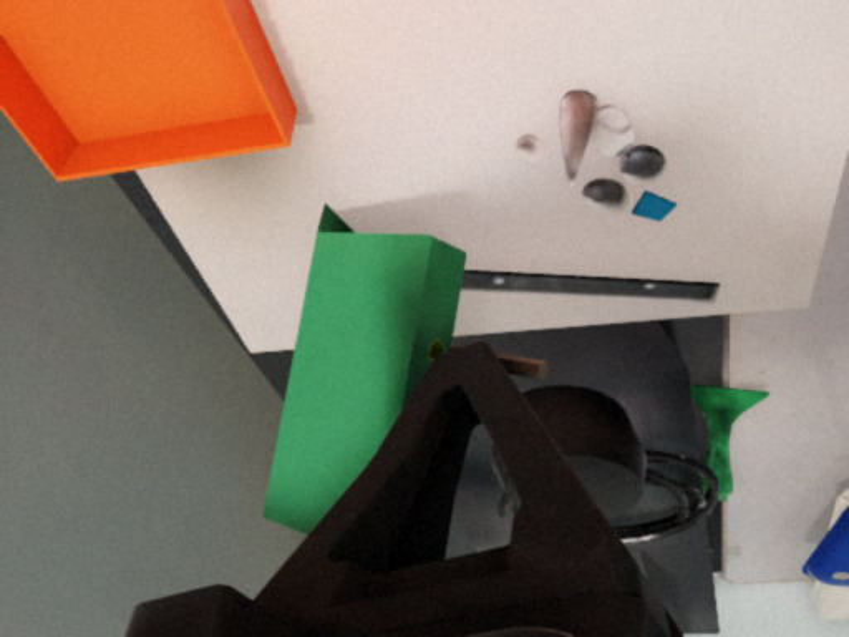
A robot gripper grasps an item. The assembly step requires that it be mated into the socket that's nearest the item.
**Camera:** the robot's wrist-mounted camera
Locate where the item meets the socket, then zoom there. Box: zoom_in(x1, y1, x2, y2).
zoom_in(370, 240, 590, 460)
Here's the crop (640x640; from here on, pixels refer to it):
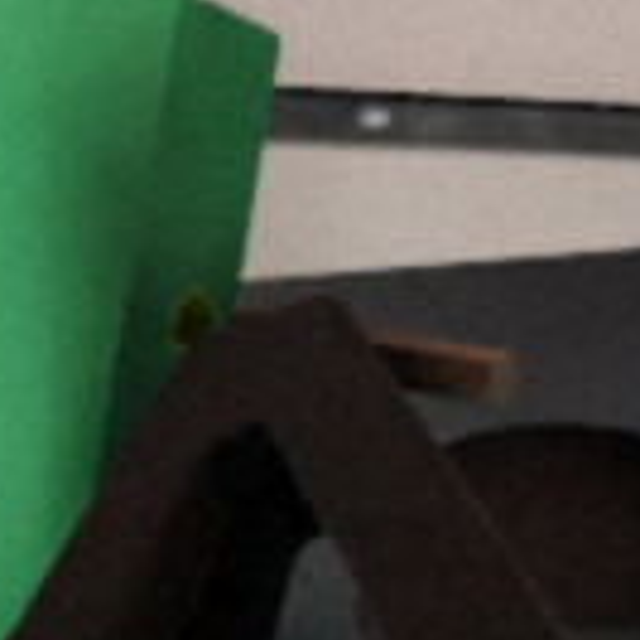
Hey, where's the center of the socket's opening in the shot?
(193, 323)
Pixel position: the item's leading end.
(241, 333)
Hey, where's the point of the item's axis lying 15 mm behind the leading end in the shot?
(380, 357)
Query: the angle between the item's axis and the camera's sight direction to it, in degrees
50
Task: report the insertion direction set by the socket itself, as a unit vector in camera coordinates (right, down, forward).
[-0.81, -0.09, 0.58]
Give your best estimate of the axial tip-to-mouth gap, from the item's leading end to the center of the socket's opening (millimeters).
7.8
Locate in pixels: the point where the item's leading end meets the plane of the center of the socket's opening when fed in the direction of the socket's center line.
(167, 322)
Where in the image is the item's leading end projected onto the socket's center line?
(265, 334)
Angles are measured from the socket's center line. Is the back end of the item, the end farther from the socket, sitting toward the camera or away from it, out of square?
Toward the camera
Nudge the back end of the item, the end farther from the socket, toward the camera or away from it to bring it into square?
Away from it
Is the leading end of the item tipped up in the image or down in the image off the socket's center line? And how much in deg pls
1° up
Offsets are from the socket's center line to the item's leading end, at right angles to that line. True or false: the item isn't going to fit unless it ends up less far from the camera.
False
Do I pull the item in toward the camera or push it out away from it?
Push it out away from the camera, 4.0 mm.
